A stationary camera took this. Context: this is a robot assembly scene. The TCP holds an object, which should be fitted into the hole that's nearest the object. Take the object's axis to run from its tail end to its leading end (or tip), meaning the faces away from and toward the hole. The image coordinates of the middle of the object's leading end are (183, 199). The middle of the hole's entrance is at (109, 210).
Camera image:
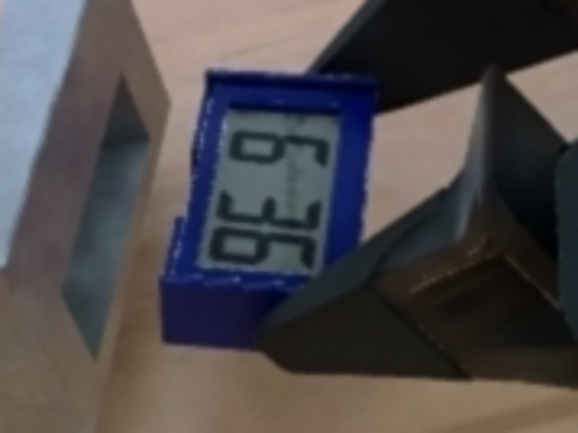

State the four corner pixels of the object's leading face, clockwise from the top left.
(204, 65), (206, 131), (160, 346), (156, 280)
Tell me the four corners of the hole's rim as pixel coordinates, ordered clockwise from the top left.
(121, 69), (150, 140), (96, 365), (60, 294)
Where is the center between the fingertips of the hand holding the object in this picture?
(294, 225)
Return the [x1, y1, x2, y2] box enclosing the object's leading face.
[156, 65, 206, 346]
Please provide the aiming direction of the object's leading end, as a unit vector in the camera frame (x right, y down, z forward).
[-0.98, -0.08, 0.18]
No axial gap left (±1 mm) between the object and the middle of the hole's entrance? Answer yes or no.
No
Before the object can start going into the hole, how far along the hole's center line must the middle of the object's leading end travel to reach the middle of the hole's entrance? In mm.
16 mm
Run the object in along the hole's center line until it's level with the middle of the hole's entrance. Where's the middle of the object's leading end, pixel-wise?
(106, 209)
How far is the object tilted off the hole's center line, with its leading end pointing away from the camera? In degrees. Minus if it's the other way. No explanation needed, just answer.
-10
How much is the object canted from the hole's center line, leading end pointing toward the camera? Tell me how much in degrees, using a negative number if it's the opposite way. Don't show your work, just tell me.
10
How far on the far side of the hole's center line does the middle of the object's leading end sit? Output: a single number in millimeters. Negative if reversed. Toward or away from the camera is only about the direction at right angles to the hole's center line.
-2
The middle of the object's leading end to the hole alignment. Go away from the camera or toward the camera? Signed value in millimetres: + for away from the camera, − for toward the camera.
2
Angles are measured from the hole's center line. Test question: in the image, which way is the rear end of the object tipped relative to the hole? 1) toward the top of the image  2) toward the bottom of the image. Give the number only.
2
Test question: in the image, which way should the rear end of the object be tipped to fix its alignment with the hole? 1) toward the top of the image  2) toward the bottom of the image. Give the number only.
1
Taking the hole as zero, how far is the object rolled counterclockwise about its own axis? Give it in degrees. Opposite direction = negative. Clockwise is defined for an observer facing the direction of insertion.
-1
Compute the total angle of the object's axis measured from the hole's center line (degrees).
15°
